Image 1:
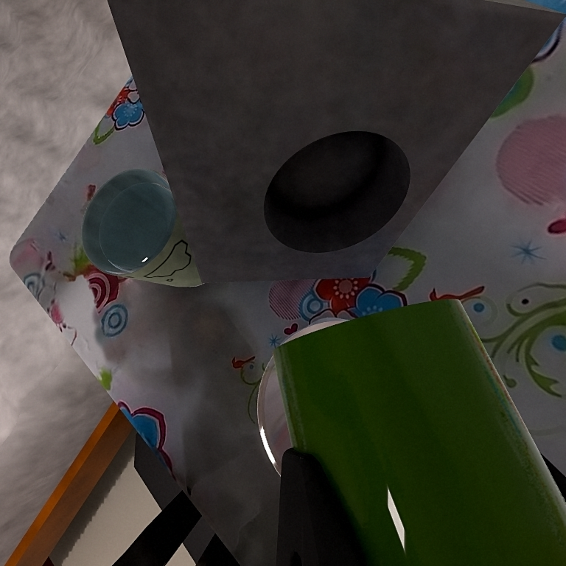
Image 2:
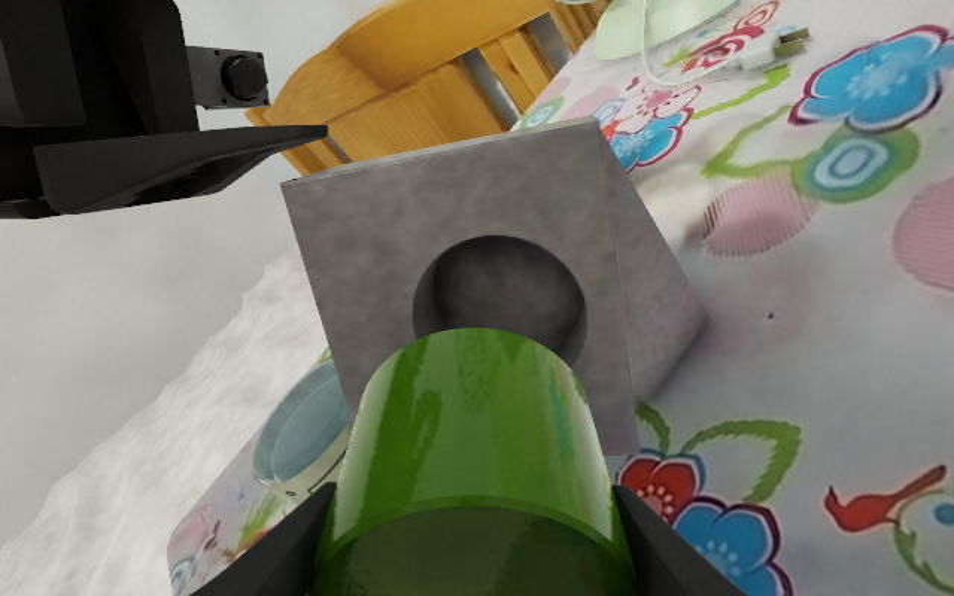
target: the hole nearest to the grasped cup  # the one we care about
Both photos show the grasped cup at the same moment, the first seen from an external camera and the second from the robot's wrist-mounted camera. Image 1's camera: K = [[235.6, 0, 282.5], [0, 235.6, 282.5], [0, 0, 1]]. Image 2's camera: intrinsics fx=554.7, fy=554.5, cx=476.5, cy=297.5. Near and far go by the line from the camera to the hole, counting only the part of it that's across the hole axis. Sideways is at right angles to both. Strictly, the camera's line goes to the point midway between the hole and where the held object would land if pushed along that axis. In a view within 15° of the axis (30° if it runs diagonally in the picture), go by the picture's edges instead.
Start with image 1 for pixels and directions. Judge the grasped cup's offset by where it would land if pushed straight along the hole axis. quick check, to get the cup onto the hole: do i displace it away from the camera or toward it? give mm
toward the camera, 6 mm
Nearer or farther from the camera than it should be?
farther
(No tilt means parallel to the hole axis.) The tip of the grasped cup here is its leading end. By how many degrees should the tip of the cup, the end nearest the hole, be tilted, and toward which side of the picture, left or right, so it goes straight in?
3° to the right
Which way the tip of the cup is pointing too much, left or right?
It points too much to the left.
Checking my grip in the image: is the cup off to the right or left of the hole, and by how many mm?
Left, 4 mm
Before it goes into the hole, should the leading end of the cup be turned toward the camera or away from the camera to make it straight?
away
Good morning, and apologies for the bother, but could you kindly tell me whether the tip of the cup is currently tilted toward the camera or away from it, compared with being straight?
Toward
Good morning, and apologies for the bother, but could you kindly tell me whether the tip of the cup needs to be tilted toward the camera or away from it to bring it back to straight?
Away
